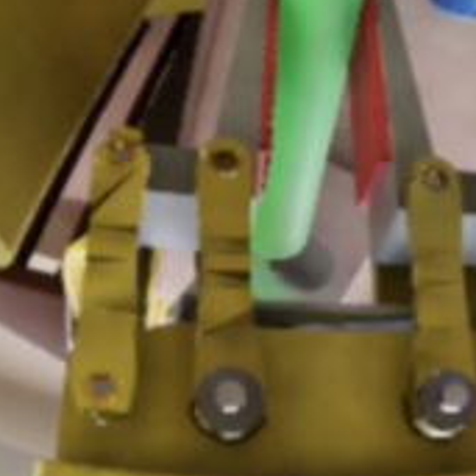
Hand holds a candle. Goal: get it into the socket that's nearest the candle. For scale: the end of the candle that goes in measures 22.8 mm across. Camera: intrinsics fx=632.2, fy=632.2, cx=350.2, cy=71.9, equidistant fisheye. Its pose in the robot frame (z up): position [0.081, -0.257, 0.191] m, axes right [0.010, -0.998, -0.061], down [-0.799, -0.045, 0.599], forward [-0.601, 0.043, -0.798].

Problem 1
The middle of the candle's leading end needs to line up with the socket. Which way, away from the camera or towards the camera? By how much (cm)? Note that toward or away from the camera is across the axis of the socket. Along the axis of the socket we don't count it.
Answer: Away, 0.49 cm
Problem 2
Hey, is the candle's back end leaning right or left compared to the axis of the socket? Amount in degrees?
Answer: Left, 6°
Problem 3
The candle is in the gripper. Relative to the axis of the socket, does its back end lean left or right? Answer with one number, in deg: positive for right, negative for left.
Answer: -6
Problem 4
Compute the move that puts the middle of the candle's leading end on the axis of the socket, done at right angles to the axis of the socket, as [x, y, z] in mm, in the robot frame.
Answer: [-3.7, -13.0, -2.7]
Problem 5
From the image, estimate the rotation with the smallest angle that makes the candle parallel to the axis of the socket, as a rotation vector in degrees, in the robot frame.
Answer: [-1, -2, -6]
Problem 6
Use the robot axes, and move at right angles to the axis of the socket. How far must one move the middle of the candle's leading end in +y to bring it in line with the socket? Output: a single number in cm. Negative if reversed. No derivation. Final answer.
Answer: -1.30
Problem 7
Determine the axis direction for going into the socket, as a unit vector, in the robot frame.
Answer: [-0.96, 0.28, 0.00]
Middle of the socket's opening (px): (301, 261)
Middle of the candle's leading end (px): (275, 235)
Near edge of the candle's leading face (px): (265, 258)
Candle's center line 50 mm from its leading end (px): (293, 134)
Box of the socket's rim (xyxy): [267, 233, 335, 290]
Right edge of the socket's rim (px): (334, 273)
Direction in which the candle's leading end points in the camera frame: [-0.19, 0.80, 0.57]
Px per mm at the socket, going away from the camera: 2.1
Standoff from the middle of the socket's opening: 1.61 cm
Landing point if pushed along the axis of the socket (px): (266, 258)
